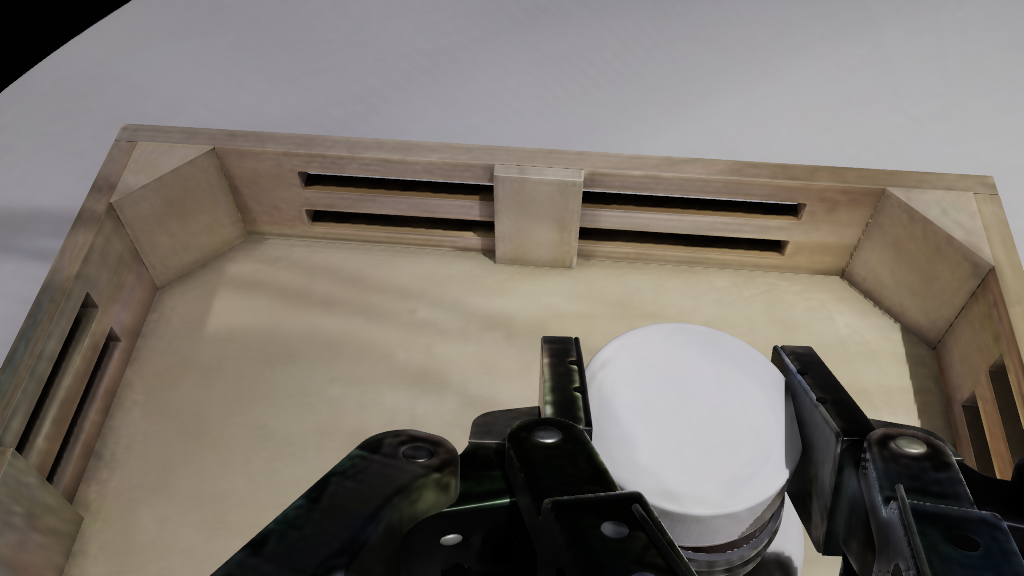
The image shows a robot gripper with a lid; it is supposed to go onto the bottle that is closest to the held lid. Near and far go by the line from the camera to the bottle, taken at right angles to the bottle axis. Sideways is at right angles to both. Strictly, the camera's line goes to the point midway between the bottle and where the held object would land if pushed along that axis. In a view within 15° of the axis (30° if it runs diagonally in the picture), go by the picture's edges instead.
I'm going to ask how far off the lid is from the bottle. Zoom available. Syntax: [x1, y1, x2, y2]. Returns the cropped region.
[400, 96, 880, 576]
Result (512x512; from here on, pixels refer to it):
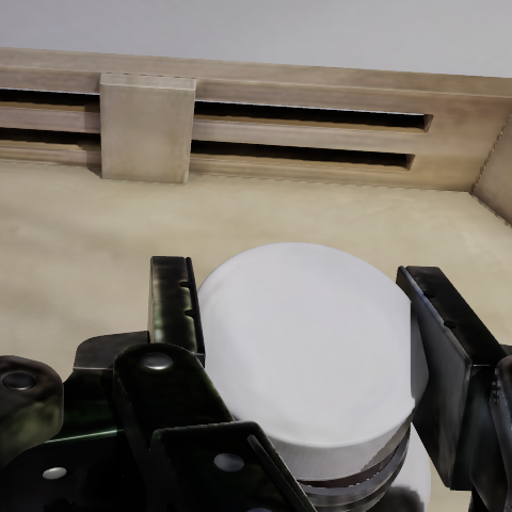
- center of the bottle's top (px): (319, 406)
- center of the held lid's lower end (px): (297, 371)
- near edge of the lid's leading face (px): (258, 470)
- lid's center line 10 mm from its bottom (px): (306, 339)
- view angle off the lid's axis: 33.0°

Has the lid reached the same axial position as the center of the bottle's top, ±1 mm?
no
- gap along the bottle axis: 20.6 mm
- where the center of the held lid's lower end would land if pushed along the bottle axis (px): (280, 420)
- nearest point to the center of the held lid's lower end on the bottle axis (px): (339, 357)

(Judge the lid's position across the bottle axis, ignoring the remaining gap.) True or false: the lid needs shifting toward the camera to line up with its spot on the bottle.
False

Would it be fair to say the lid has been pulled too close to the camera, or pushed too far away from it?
pulled

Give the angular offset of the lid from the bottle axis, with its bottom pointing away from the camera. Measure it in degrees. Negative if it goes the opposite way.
-4.9

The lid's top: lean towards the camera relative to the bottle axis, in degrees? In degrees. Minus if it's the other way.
-4.9
